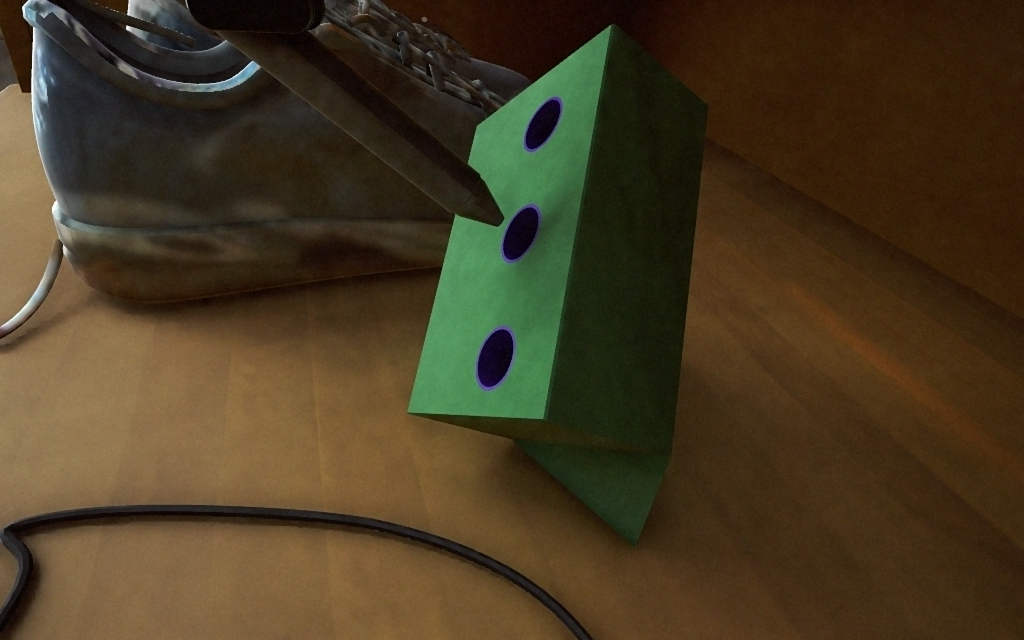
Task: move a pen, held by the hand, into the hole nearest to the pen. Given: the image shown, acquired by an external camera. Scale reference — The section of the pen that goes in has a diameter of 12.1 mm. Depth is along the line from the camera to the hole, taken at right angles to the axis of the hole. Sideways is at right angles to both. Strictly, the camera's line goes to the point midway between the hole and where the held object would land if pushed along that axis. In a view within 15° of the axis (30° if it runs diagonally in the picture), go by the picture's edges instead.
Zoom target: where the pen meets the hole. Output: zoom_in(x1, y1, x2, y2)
zoom_in(340, 60, 630, 350)
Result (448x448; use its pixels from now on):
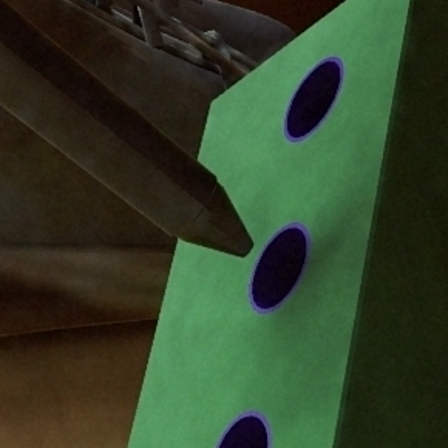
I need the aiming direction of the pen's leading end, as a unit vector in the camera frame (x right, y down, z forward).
[0.74, 0.52, 0.43]
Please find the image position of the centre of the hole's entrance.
(278, 268)
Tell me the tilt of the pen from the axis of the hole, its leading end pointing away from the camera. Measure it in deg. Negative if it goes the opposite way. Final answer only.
-8.3
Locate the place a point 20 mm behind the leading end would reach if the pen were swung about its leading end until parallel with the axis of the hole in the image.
(147, 199)
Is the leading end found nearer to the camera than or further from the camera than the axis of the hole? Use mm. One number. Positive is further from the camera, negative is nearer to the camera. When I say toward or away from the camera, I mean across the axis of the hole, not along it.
0
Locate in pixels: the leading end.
(249, 251)
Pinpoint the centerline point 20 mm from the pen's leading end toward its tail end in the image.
(155, 176)
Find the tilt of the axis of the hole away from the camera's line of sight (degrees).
60.8
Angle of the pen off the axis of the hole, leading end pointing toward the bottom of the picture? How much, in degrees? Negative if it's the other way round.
11.1
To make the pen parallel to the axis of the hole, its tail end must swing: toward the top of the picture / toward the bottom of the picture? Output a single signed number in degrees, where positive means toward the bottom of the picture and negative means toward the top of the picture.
11.1
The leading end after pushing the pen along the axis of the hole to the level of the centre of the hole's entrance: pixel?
(279, 267)
